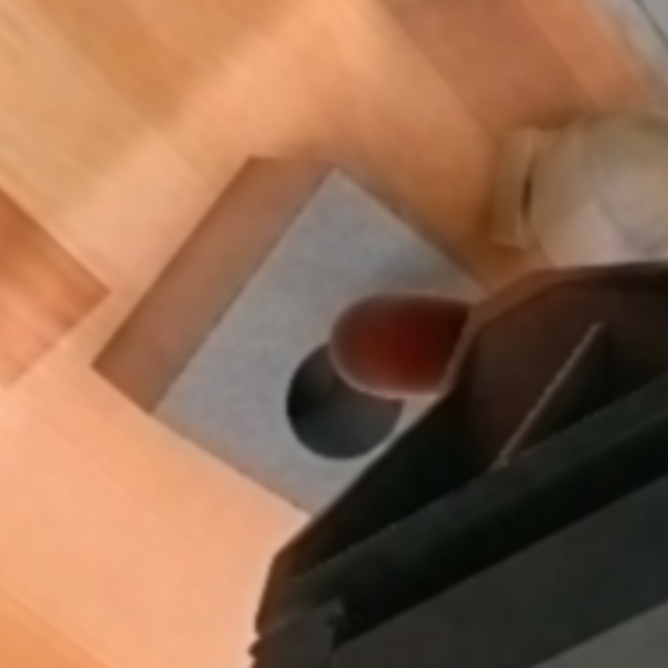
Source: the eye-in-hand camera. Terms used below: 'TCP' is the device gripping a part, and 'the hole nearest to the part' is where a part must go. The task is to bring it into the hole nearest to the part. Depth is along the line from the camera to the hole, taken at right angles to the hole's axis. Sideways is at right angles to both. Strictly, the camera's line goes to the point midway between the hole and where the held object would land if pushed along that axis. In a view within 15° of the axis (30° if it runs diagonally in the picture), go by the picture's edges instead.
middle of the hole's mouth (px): [347, 399]
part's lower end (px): [370, 343]
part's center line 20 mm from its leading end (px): [423, 345]
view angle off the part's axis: 26°
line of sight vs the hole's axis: 24°
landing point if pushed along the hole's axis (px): [340, 332]

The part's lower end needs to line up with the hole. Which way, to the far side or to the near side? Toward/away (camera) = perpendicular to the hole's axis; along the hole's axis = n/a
far side

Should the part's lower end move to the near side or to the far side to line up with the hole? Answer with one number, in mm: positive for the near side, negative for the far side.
-7.4

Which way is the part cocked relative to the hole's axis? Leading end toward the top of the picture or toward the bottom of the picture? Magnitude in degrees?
9° down

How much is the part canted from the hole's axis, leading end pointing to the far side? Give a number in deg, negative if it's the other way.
0
